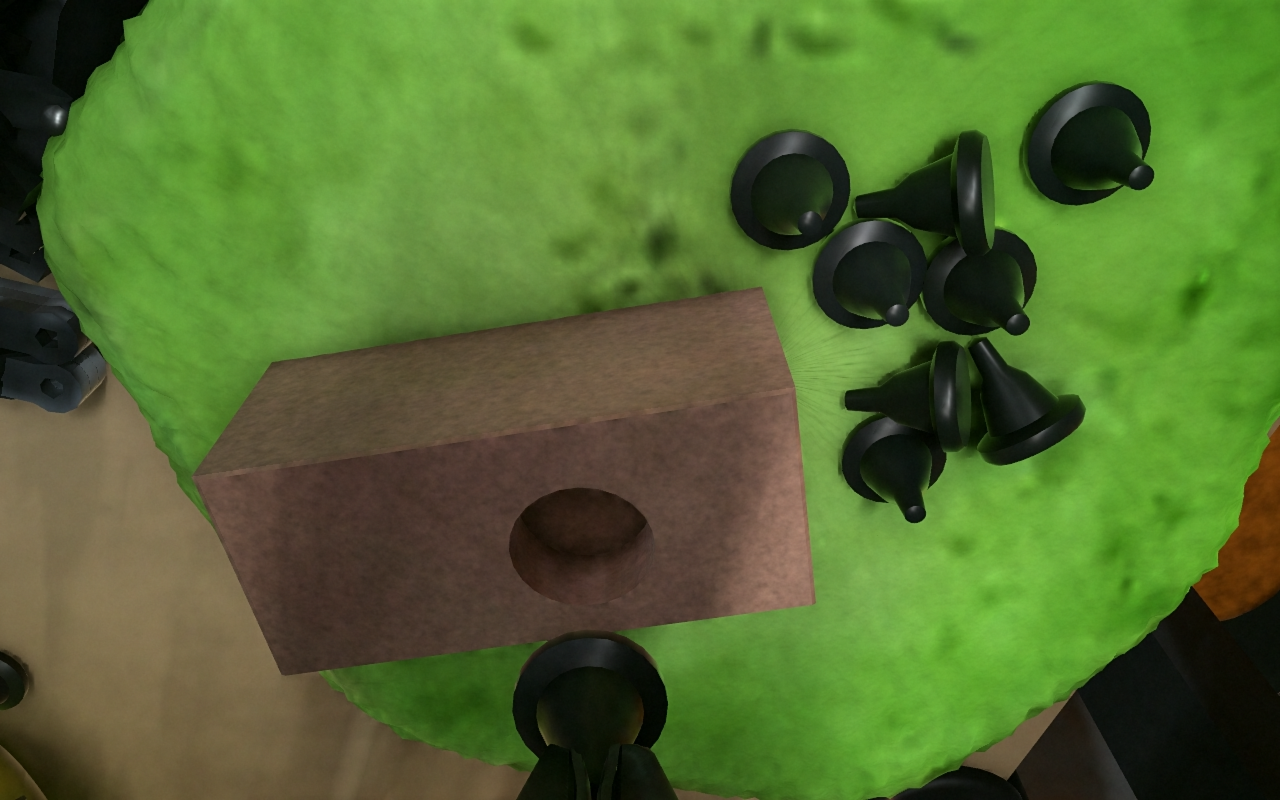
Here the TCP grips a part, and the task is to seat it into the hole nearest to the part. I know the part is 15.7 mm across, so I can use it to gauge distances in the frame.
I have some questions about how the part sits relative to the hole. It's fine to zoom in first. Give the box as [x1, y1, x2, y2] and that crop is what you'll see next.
[310, 290, 820, 800]
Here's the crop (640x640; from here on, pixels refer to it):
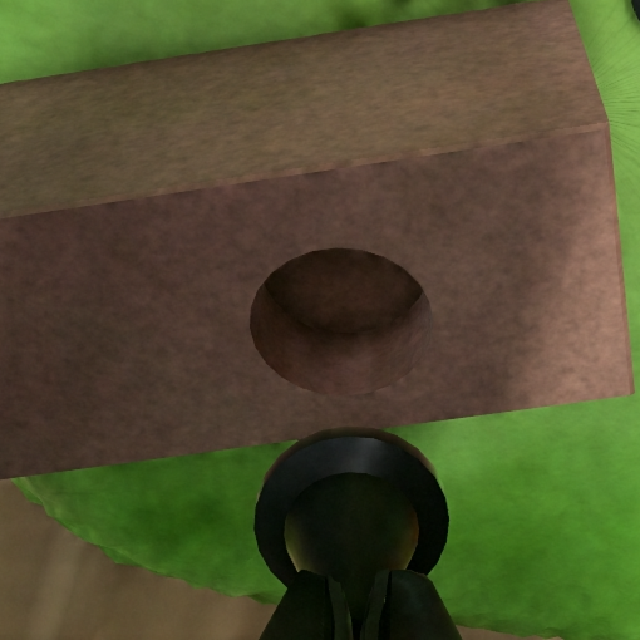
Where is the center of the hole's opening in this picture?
(341, 324)
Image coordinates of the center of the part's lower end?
(352, 505)
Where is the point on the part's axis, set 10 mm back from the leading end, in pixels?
(350, 579)
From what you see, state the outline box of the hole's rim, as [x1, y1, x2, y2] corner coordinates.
[249, 247, 433, 395]
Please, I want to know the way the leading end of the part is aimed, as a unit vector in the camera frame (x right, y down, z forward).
[-0.03, -0.27, 0.96]
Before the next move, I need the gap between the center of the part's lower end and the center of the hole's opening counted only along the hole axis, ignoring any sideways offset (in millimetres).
22.2 mm
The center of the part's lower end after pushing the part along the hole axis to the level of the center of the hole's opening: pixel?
(358, 338)
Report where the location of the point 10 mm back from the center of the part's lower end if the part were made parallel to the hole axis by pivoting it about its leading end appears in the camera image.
(348, 603)
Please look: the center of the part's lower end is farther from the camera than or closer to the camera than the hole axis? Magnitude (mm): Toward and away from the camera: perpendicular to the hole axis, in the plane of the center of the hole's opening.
Farther, 1.7 mm
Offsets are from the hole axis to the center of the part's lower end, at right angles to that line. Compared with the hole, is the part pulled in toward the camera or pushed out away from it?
Pushed out
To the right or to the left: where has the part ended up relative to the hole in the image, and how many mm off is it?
To the right, 1.7 mm
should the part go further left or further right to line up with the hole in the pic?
further left
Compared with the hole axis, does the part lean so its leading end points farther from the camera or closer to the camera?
Farther
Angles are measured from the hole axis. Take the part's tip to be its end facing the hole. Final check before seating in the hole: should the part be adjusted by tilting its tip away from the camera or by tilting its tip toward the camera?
It should be adjusted by tilting its tip 13° toward the camera.
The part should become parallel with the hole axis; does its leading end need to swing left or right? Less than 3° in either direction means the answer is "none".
none
